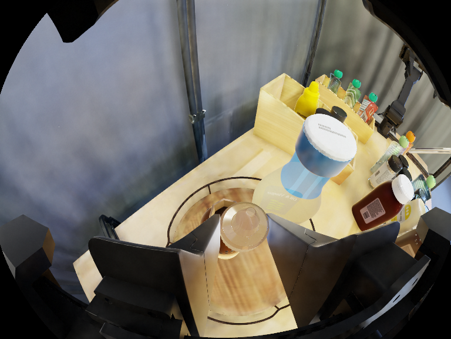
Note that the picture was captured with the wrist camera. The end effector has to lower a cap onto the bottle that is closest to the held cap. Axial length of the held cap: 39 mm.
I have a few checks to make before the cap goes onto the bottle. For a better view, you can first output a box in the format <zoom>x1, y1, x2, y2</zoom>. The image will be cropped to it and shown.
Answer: <zoom>190, 190, 290, 290</zoom>
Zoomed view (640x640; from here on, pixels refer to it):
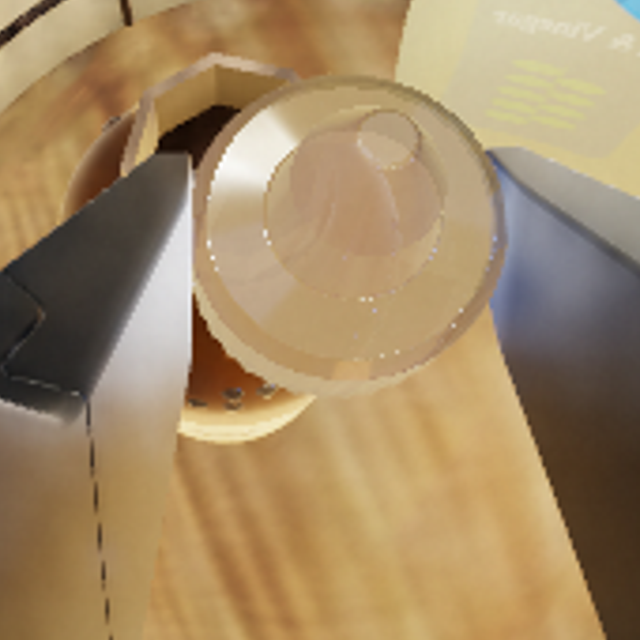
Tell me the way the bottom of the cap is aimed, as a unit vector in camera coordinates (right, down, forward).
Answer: [-0.01, 0.56, 0.83]
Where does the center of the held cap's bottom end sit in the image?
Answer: (333, 257)
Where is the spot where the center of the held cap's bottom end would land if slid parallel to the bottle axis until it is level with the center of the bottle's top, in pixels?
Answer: (329, 265)
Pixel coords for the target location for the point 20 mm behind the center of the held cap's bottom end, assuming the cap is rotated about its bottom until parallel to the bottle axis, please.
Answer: (355, 206)
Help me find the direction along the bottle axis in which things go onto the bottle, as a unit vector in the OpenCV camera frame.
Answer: [0.00, 0.56, 0.83]
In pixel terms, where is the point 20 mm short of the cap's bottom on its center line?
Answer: (356, 207)
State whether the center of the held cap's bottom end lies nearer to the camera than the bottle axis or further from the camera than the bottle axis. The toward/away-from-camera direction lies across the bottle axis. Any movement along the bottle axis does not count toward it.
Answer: nearer
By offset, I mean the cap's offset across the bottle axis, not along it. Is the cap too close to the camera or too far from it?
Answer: Too close
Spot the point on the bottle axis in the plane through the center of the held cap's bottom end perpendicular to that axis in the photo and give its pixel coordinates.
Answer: (230, 140)
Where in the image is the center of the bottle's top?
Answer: (230, 151)
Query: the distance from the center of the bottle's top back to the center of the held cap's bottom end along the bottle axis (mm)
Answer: 3.9 mm
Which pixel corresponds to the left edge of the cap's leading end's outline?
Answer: (191, 231)
